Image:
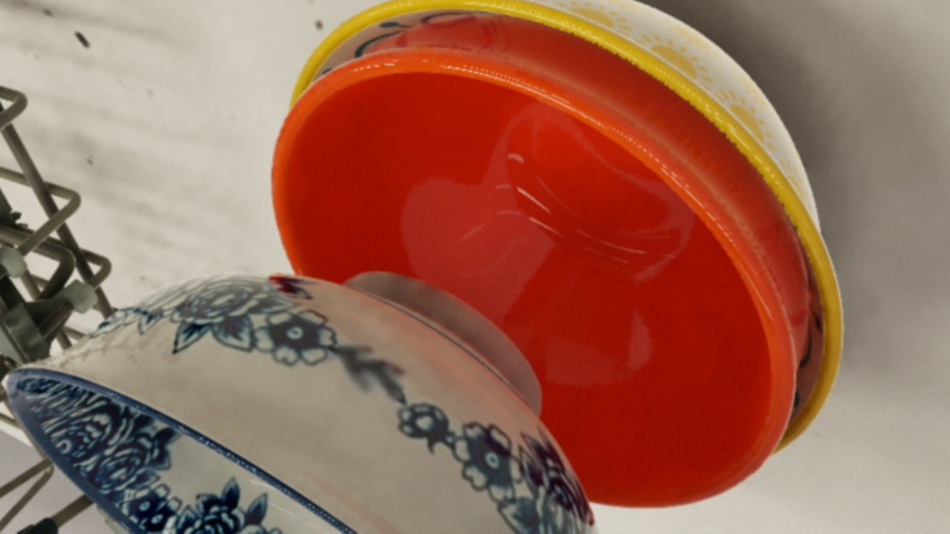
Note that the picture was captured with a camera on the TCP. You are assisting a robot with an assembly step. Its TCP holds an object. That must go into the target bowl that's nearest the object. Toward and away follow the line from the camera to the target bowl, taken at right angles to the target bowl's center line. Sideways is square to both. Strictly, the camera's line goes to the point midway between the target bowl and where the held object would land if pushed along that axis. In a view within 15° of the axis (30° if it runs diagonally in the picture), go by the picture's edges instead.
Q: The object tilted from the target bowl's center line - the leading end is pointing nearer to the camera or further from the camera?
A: Nearer

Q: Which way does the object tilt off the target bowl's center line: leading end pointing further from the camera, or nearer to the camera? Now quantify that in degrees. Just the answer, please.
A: Nearer, 8°

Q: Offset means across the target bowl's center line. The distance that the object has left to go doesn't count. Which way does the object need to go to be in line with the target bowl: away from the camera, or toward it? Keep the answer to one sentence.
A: It needs to go toward the camera.

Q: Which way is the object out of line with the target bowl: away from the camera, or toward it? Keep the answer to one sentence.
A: It is out of line away from the camera.

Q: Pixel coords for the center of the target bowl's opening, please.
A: (500,308)

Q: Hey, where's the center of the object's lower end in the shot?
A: (442,347)

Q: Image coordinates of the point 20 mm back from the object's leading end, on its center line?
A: (390,424)

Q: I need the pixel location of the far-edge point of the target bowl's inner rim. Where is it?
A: (421,413)

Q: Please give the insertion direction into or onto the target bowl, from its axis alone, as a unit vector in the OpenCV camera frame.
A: [0.50, -0.63, 0.60]

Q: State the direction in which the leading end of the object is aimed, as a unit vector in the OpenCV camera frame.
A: [0.50, -0.71, 0.49]

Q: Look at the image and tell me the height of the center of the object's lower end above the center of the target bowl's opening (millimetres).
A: 4 mm

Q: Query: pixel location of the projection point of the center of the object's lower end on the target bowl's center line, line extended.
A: (490,322)

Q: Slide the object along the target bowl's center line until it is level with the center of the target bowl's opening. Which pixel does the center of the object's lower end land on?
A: (452,333)
